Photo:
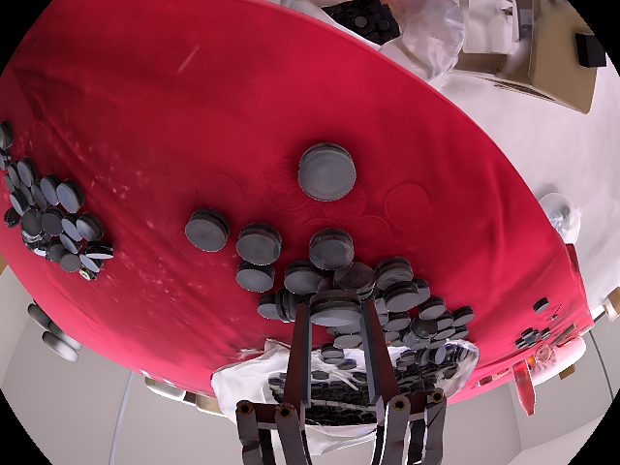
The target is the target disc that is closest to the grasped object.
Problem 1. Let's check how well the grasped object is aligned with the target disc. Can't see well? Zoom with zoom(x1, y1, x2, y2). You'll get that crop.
zoom(250, 220, 390, 360)
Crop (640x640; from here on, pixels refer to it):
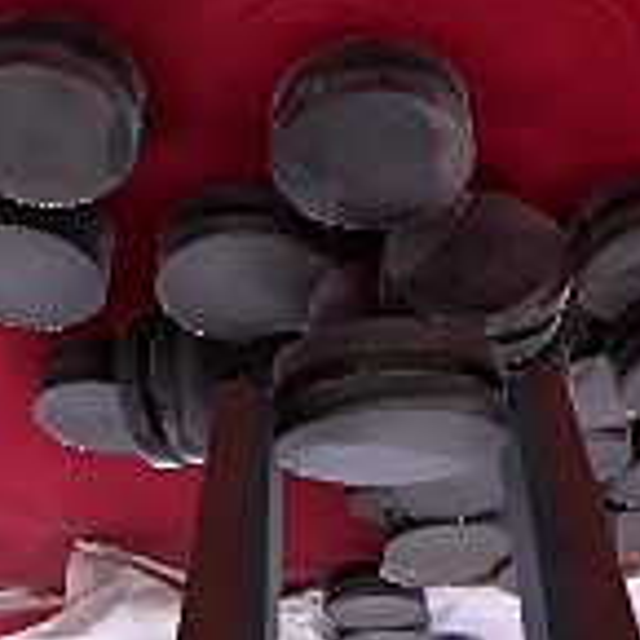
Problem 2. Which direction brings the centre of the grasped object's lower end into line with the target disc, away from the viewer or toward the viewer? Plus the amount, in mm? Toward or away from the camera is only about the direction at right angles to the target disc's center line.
Toward, 5.0 mm
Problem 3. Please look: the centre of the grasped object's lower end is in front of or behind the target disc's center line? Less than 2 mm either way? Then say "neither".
Behind
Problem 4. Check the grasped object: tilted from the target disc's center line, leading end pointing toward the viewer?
Yes
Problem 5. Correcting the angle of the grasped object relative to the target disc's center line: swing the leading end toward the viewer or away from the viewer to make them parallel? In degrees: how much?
Away, 9.0 degrees
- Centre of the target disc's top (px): x=373, y=164
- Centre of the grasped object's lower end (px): x=387, y=366
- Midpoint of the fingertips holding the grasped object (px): x=390, y=429
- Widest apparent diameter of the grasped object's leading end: 230 px
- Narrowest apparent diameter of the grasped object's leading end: 91 px
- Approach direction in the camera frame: [0.03, -0.66, 0.75]
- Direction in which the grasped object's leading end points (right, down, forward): [0.00, -0.77, 0.64]
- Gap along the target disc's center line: 35.3 mm
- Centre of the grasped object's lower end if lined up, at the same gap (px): x=382, y=347
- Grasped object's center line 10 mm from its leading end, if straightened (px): x=390, y=426
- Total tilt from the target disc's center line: 9.0 degrees
